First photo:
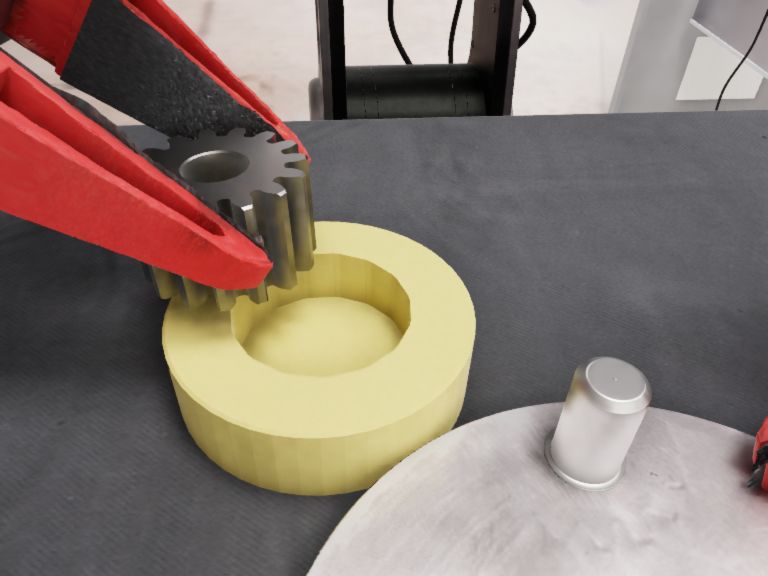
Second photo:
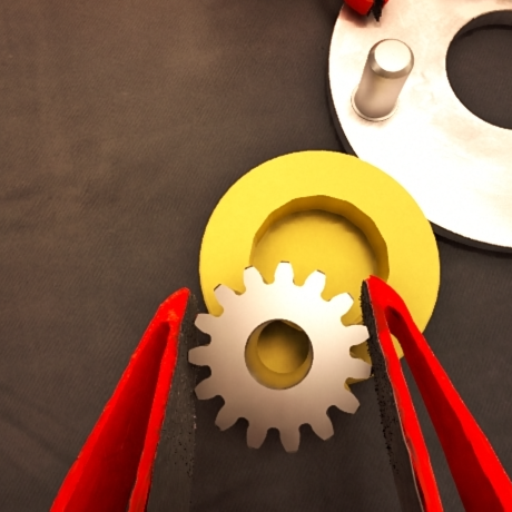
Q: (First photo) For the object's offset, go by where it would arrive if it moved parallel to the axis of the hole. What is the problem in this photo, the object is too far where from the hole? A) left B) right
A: A

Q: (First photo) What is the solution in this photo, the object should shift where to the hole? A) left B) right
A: B

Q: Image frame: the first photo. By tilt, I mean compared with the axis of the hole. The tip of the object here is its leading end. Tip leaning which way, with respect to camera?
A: Toward the camera.

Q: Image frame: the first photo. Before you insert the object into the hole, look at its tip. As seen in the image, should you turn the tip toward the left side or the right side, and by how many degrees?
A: The left side, 2 degrees

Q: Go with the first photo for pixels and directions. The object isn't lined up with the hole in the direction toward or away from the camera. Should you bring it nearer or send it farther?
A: Nearer
